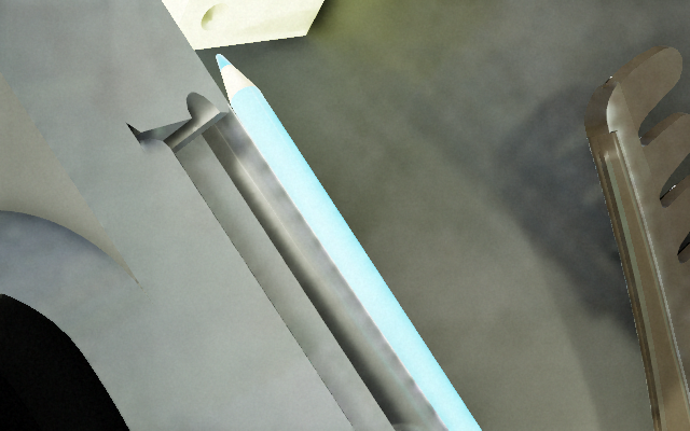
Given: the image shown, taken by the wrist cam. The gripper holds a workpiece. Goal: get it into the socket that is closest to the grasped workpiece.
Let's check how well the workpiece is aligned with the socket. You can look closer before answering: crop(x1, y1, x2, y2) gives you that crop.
crop(130, 0, 310, 180)
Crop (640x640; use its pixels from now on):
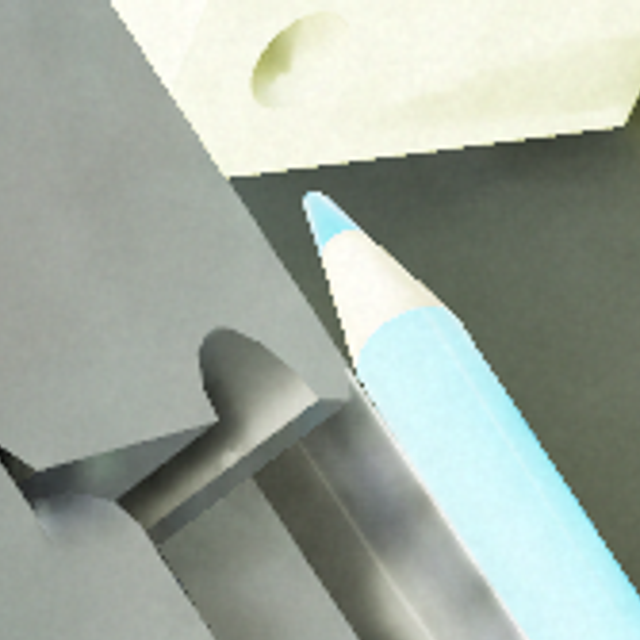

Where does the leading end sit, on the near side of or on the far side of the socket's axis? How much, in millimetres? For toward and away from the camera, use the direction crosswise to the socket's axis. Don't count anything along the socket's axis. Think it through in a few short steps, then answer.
Leading end at (311, 196), socket at (300, 60)
Gap along the axis ≈ 5.9 mm
Pushed straight in, it lands at (258, 136)
Its miss has a component of 26.9 px to the far side
Scale that way ≈ 8.9 px/mm
Offset = 26.9 / 8.9 = 3.0 mm
Final answer: Far side, 3.0 mm

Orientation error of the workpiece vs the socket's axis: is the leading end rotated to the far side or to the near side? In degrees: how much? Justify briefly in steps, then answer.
If it were straight, the workpiece would be seen about 58° from end-on
It's seen about 48° from end-on
Its rear end leans 58 - 48 = 10° to the near side, so its leading end points to the far side
Final answer: Far side, 10°

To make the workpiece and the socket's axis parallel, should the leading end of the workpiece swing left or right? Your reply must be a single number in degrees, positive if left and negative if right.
+7
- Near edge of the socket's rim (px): (277, 33)
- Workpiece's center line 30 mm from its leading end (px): (520, 525)
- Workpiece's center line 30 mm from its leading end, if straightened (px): (600, 517)
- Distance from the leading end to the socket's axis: 6.1 mm
